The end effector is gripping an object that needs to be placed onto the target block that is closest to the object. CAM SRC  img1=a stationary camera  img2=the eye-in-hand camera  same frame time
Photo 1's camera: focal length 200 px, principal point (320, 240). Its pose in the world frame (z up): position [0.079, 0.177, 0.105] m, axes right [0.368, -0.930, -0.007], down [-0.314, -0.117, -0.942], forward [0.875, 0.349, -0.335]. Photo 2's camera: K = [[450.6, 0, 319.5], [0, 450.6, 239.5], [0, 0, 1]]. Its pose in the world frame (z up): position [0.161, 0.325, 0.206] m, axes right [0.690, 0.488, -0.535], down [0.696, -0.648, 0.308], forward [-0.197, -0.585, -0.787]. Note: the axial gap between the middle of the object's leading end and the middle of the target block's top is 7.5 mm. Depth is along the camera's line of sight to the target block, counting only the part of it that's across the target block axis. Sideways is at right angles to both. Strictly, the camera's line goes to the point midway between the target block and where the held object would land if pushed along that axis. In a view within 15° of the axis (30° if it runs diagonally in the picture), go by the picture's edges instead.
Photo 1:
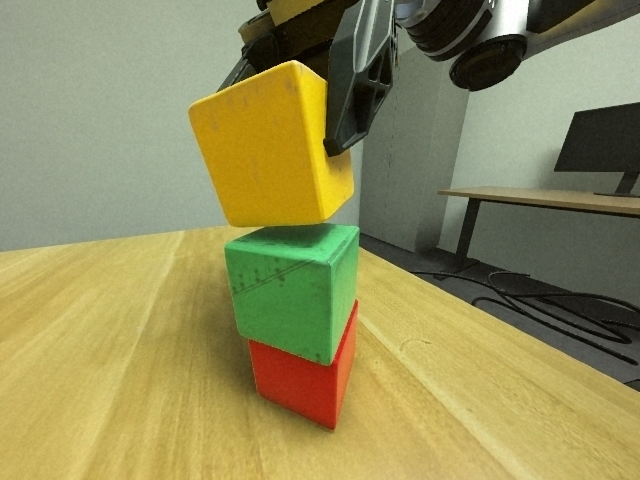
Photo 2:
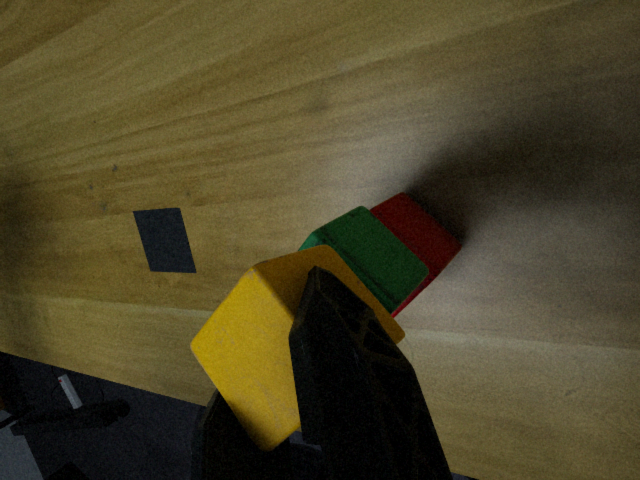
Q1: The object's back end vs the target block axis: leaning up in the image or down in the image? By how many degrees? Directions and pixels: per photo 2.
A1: 7° up

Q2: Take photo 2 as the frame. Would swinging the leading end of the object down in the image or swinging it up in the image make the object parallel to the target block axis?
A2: Up

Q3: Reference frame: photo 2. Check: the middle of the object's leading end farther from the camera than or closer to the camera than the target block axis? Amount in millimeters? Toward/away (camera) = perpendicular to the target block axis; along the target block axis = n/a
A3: 5 mm closer

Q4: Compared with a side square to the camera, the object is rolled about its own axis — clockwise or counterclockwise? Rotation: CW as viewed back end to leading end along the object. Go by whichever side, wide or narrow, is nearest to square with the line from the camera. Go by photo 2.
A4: Counterclockwise

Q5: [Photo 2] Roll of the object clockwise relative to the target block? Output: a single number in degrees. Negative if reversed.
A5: 1

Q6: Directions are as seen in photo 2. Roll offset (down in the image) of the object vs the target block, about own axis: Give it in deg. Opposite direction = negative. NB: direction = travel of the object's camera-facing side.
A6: 1

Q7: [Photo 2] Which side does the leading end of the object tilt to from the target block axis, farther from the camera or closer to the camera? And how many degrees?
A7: 7° farther

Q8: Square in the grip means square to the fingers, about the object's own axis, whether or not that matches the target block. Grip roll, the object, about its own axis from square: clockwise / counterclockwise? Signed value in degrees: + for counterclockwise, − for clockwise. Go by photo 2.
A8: 1
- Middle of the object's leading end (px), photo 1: (298, 210)
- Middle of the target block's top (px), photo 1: (299, 233)
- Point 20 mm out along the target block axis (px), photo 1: (297, 180)
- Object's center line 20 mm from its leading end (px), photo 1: (286, 159)
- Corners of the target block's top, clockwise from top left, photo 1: (219, 244), (282, 218), (360, 225), (332, 262)
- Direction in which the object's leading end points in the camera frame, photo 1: [0.18, 0.91, 0.38]
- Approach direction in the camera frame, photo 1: [0.01, 0.94, 0.34]
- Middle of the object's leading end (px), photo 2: (331, 321)
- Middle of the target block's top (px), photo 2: (322, 303)
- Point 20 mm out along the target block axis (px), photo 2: (290, 328)
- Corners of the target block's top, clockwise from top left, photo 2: (310, 230), (393, 313), (332, 370), (263, 295)
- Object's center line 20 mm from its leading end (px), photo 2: (298, 339)
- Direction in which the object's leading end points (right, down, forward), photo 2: [0.53, -0.14, 0.83]
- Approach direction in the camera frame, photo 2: [0.53, -0.31, 0.79]
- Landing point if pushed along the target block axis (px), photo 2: (342, 312)
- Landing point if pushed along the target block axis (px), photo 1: (298, 227)
